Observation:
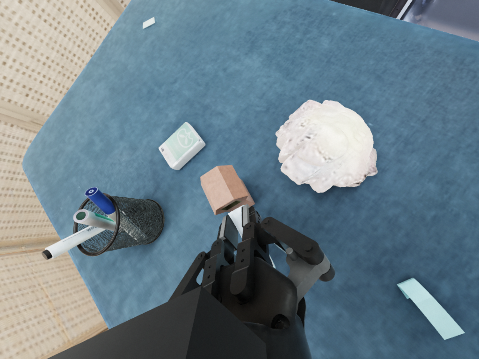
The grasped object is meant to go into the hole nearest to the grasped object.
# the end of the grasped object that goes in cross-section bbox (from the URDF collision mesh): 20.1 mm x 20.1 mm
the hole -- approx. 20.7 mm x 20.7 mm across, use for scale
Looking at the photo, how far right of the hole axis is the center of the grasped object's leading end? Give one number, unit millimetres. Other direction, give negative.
+4

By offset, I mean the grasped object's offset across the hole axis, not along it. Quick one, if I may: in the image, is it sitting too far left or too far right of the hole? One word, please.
right

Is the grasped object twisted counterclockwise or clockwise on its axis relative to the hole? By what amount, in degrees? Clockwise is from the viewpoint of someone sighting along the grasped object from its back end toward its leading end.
Hard to tell from this view: probably between 15.0° clockwise and 13.0° counterclockwise. A closer look or another angle would help.

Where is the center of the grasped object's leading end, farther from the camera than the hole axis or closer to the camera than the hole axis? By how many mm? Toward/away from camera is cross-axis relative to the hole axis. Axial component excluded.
Can't tell exactly from this view: probably between 11 mm closer and 14 mm farther. I'd look again from closer, or from another side.

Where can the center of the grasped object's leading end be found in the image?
[236, 208]

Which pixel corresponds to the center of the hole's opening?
[231, 205]

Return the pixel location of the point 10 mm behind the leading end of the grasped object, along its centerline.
[240, 216]

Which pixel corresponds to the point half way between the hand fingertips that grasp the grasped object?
[239, 219]

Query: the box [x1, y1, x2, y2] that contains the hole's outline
[220, 200, 241, 210]

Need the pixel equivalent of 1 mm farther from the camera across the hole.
0.2

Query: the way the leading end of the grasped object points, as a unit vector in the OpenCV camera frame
[-0.44, -0.85, 0.29]

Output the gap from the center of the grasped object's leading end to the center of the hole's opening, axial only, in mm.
6 mm

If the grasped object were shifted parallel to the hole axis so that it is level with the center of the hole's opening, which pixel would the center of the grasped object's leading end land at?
[234, 203]

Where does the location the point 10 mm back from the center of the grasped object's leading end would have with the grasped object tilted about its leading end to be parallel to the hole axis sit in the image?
[240, 216]
